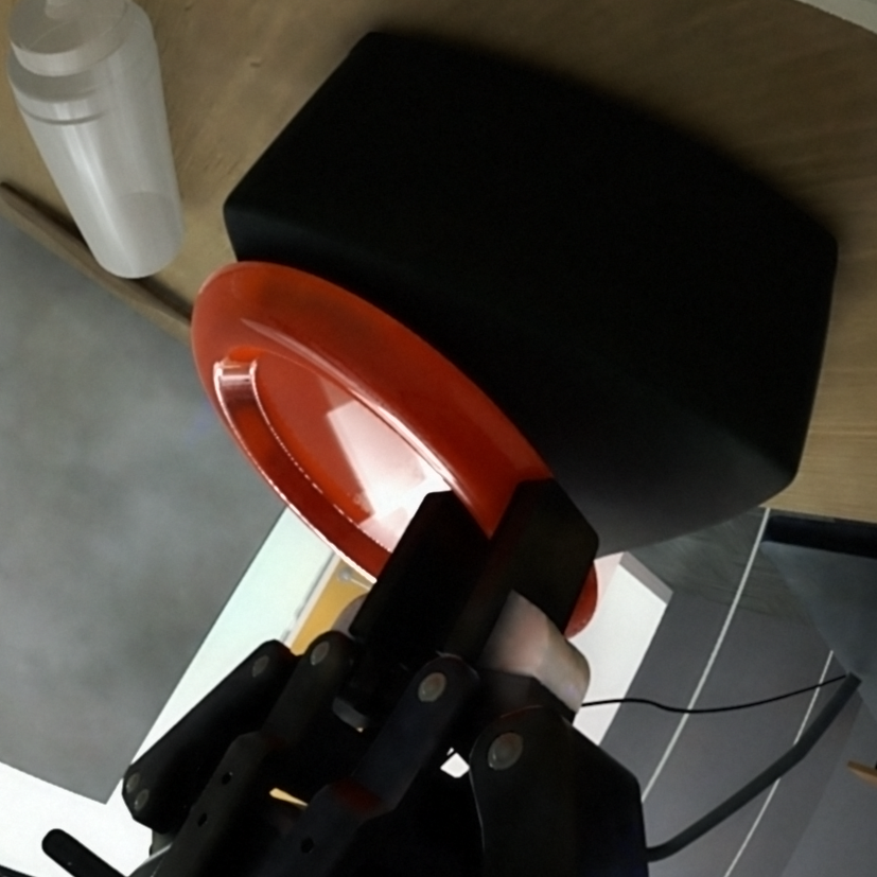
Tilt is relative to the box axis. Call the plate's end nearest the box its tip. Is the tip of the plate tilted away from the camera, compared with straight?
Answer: Yes
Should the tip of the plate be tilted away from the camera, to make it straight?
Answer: No
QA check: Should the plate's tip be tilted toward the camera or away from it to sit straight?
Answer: The tip should be tilted 12° toward the camera.
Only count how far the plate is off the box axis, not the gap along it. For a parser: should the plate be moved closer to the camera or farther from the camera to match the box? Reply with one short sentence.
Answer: It should be moved farther from the camera.
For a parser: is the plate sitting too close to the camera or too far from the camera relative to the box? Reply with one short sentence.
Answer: It is too close to the camera.
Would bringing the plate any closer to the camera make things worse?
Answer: Yes
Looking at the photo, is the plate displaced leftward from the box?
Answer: Yes
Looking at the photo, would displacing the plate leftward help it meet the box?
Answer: No
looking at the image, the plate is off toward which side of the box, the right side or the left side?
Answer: the left side
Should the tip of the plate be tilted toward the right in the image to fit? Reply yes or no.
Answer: no
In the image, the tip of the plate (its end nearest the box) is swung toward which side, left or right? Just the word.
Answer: right
